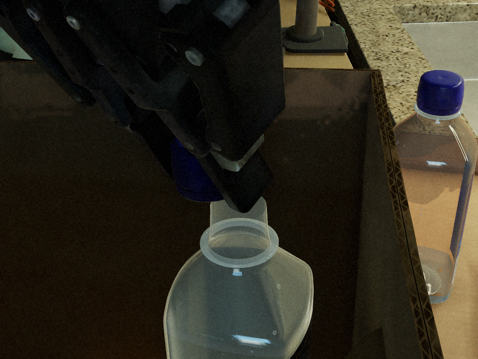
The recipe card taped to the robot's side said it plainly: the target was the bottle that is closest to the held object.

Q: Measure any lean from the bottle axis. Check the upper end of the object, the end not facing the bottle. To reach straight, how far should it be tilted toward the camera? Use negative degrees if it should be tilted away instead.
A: 4.3°
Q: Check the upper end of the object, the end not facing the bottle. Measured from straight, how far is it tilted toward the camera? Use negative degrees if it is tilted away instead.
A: -4.3°
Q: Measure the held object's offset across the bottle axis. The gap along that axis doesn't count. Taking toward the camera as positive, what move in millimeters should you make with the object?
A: 7.1 mm
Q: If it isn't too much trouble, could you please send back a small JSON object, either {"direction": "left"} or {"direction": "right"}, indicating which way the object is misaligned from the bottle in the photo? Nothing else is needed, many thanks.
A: {"direction": "left"}
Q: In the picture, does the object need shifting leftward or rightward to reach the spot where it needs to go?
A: It needs shifting rightward.
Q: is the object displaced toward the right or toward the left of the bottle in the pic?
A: toward the left
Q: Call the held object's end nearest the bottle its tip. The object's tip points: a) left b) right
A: b
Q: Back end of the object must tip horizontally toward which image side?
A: Right
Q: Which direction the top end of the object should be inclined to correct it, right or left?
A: It should be inclined to the right.
